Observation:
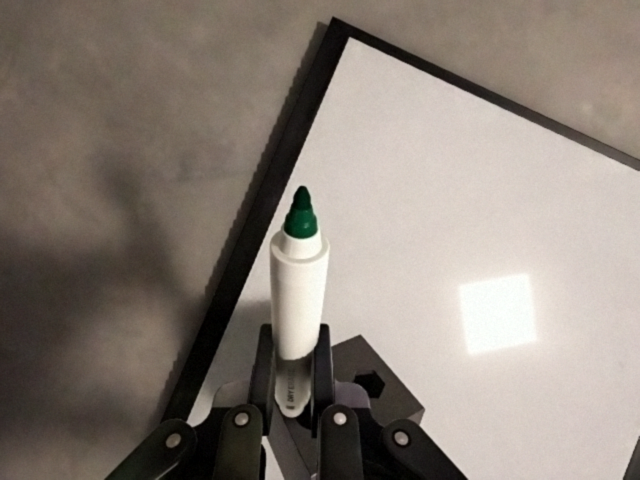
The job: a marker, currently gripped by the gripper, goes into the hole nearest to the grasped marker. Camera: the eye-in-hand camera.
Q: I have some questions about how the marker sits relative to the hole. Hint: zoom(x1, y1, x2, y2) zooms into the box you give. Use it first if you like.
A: zoom(220, 290, 400, 470)
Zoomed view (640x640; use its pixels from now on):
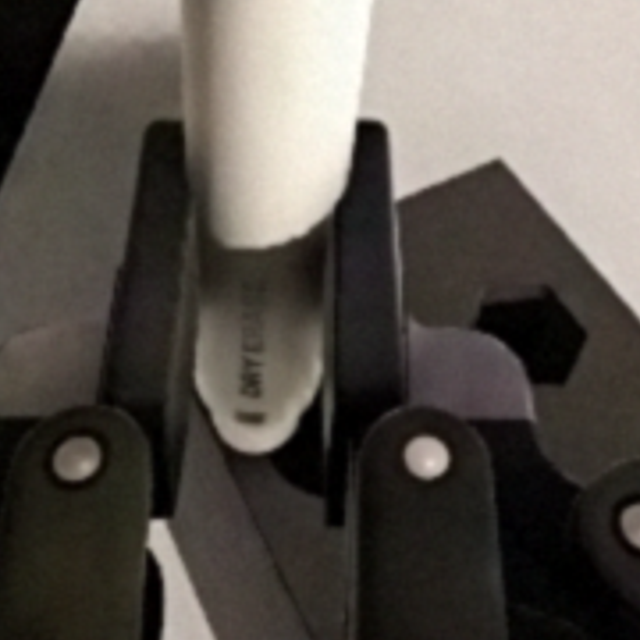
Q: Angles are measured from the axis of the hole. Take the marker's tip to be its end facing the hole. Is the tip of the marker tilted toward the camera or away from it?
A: away
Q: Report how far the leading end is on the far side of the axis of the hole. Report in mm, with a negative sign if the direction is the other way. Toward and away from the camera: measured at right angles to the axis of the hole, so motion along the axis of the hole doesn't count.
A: 0
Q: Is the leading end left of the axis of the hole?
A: yes
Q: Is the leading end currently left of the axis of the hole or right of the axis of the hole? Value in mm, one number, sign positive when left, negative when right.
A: +12
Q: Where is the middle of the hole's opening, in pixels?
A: (334, 426)
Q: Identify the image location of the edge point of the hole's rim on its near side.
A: (332, 498)
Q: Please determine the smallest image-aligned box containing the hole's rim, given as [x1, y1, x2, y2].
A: [262, 361, 406, 498]
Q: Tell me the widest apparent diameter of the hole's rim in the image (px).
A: 145
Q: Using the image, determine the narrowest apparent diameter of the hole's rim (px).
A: 136
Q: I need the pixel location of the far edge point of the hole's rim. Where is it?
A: (336, 361)
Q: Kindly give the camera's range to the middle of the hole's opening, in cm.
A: 20.1 cm
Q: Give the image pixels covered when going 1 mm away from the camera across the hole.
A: 6.3
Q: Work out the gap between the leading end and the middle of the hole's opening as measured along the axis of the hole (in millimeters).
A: 4
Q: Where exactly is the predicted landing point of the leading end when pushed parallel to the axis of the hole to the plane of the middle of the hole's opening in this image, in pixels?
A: (256, 423)
